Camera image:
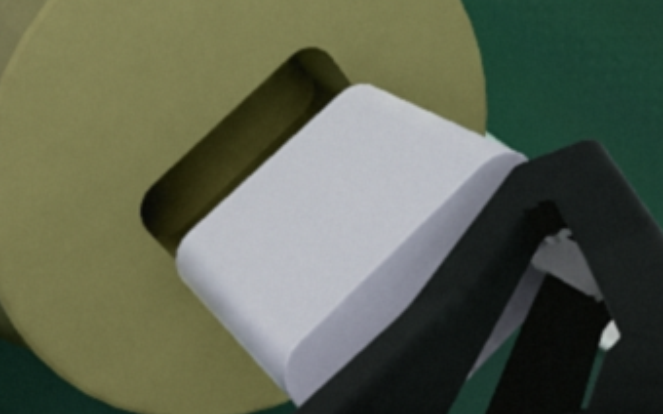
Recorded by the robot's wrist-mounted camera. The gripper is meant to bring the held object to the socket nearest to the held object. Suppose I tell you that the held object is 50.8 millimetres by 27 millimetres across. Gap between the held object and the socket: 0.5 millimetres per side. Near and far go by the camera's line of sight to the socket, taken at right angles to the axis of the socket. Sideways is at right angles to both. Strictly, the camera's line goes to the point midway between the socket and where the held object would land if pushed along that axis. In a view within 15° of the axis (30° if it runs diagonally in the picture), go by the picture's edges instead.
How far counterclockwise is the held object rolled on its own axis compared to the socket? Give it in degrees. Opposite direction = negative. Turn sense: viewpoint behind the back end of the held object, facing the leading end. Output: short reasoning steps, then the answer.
Across its leading end, its midline runs from (205, 305) to (403, 120)
Matched to the socket, that would run from (206, 307) to (402, 119)
So it's rolled about 1° clockwise
=> -1
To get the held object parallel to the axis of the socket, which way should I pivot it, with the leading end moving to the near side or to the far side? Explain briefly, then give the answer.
Leading end at (306, 210)
50 mm back along its center line: (437, 306)
If it were straight, that would be at (454, 320)
The difference has a component of 21.5 px to the near side
At about 4.86 px/mm, that's 21.5 / 4.86 = 4.4 mm
Its back end leans asin(4.4 / 50) = 5° that way, so its leading end points to the far side
=> near side
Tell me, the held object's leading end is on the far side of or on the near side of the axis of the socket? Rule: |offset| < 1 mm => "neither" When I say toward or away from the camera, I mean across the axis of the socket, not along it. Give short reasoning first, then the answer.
Leading end at (306, 210), socket at (260, 164)
Gap along the axis ≈ 27.7 mm
Pushed straight in, it lands at (245, 165)
Its miss has a component of 12.2 px to the near side
Scale that way ≈ 4.11 px/mm
Offset = 12.2 / 4.11 = 3.0 mm
=> near side
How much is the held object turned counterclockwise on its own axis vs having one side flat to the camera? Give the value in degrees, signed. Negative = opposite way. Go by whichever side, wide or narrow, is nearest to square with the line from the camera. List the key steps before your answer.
Across its leading end, its midline runs from (205, 305) to (403, 120)
Square to the camera, that would run from (225, 322) to (385, 101)
So it's rolled about 13° clockwise
=> -13
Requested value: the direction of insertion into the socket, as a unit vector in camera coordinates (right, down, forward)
[-0.50, -0.23, 0.83]
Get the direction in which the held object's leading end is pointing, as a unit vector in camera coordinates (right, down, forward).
[-0.45, -0.18, 0.88]
